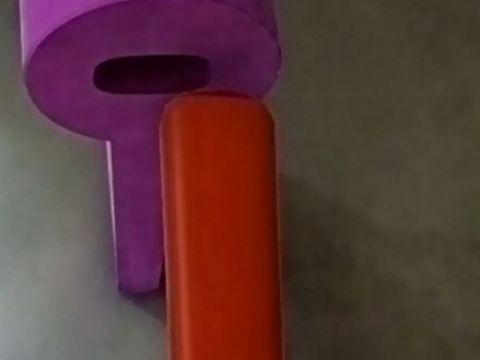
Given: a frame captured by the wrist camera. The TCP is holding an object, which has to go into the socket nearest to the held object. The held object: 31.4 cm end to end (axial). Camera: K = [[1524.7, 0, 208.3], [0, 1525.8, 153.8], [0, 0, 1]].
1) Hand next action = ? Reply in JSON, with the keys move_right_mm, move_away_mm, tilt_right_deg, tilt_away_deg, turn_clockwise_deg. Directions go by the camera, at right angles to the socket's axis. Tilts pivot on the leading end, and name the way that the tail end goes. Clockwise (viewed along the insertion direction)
{"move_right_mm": -8.9, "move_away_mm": 2.7, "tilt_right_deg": 4, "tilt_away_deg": 4, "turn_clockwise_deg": 0}
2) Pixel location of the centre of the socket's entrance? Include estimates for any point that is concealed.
(153, 74)
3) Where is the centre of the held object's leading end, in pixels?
(216, 97)
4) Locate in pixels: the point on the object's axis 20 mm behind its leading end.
(220, 211)
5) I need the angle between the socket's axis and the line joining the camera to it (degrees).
55.3
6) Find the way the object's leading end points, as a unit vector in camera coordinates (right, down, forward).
[-0.03, -0.81, 0.58]
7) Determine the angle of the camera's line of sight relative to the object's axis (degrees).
52.2
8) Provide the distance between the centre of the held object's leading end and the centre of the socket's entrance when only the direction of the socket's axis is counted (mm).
7.2
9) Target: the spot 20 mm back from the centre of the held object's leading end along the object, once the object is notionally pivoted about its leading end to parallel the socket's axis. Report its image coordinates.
(231, 216)
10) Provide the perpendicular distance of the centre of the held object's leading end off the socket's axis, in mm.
9.3
